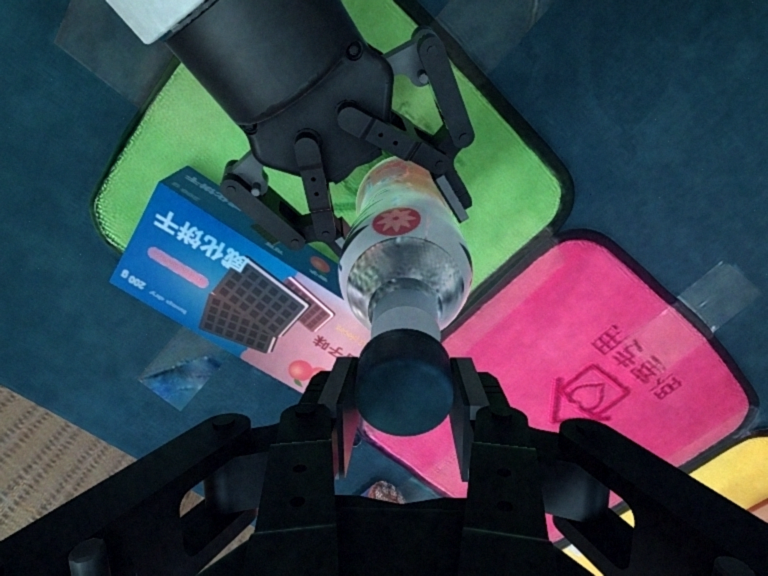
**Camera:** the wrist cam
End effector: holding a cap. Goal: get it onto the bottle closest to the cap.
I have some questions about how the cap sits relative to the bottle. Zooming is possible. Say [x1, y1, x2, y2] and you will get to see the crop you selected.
[310, 260, 500, 450]
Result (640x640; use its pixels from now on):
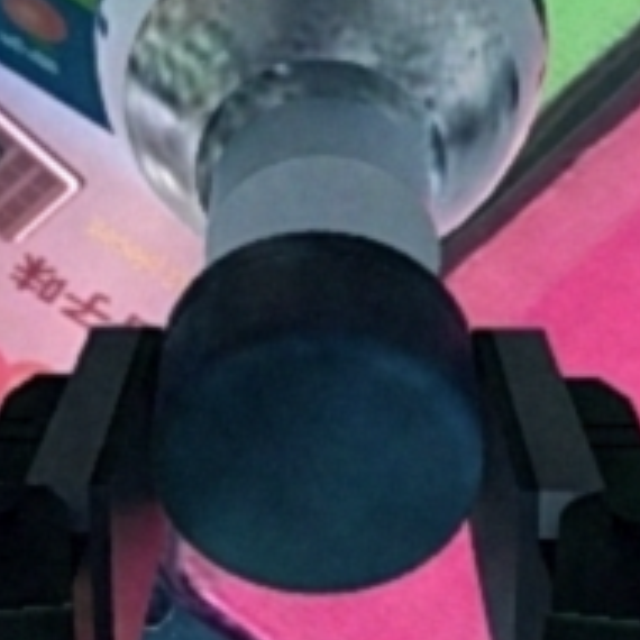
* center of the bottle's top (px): (321, 260)
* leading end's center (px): (317, 362)
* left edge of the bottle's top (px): (203, 260)
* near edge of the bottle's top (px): (321, 154)
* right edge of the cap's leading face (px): (475, 363)
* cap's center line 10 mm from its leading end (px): (316, 424)
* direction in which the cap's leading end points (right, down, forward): [0.05, -0.44, 0.90]
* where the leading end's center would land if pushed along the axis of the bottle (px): (316, 247)
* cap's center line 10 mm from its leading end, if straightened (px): (317, 423)
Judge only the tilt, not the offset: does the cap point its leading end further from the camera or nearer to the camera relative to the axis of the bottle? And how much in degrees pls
0°
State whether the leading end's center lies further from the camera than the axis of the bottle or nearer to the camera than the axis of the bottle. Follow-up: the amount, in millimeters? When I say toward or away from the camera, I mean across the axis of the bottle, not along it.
2 mm nearer
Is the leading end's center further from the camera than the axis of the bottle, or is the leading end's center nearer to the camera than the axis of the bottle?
nearer
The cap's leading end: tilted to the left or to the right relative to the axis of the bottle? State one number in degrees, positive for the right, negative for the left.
1
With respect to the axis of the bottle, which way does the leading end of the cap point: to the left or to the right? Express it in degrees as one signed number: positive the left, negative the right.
-1
